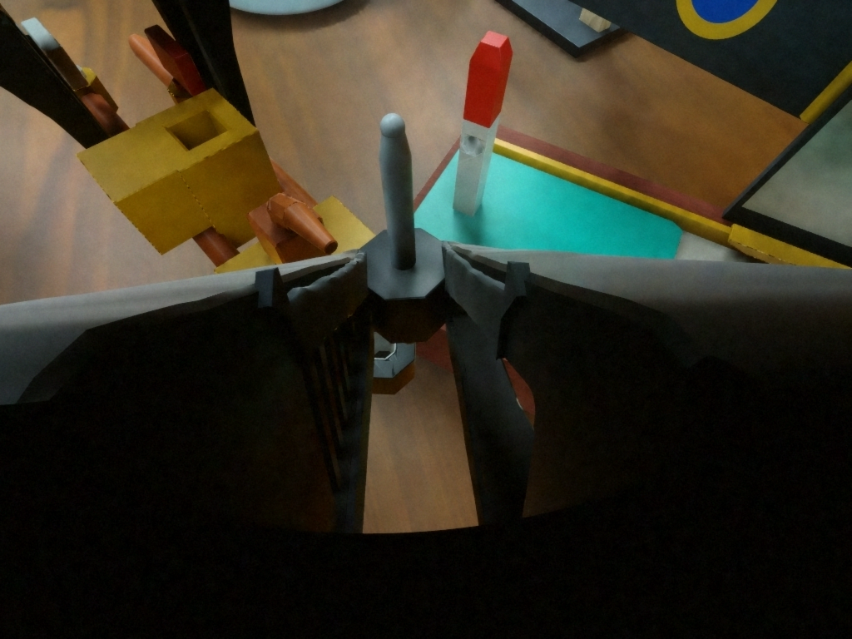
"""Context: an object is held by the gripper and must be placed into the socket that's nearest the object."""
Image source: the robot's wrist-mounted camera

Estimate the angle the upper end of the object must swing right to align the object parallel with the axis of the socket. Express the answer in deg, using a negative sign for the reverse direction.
1

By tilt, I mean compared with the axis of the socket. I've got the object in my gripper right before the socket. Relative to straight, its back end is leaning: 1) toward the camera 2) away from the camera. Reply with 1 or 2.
2

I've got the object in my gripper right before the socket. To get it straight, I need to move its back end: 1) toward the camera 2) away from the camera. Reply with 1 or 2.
1

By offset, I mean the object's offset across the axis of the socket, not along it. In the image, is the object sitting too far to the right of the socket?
Yes

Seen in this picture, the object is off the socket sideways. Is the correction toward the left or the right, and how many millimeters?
Toward the left, 8.0 mm

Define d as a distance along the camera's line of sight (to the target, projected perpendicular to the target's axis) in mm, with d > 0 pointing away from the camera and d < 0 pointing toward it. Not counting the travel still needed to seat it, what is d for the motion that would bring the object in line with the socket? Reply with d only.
3.1

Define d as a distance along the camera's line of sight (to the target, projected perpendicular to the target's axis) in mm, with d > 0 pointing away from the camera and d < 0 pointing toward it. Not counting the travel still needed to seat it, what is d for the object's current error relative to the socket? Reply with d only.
-3.1

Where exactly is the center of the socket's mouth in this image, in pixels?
(380, 344)

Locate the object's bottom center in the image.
(409, 336)

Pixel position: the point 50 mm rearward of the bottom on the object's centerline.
(396, 177)

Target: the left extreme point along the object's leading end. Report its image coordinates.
(398, 338)

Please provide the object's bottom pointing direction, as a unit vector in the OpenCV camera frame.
[0.01, 0.54, 0.84]

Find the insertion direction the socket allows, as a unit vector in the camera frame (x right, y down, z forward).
[-0.02, 0.44, 0.90]

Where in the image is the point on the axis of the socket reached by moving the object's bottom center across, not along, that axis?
(377, 329)

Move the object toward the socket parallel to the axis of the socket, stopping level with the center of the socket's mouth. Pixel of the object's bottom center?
(410, 351)
